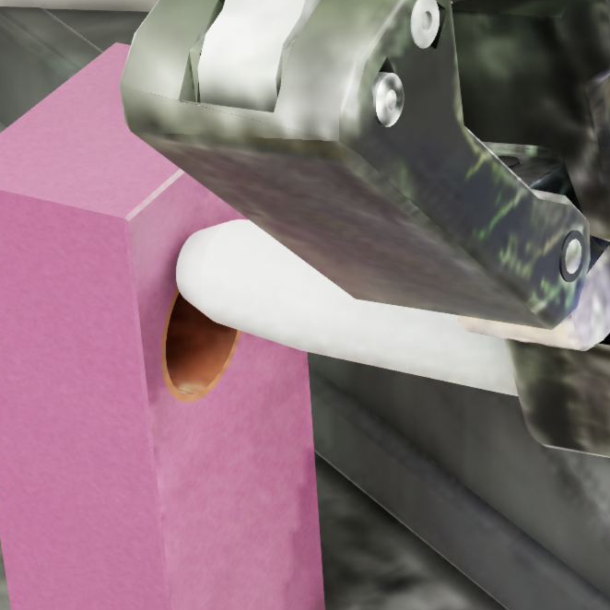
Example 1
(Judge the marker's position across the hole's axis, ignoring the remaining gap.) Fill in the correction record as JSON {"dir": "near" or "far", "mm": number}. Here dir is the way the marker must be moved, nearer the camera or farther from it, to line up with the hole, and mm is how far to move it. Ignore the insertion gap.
{"dir": "far", "mm": 9.3}
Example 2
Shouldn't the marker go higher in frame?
No
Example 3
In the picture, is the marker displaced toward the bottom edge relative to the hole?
No
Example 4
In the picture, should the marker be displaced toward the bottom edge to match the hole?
Yes
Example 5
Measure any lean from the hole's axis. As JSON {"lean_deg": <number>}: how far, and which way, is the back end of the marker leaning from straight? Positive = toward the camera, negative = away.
{"lean_deg": 3.8}
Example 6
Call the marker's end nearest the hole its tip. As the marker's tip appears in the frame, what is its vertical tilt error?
Tip tilted down
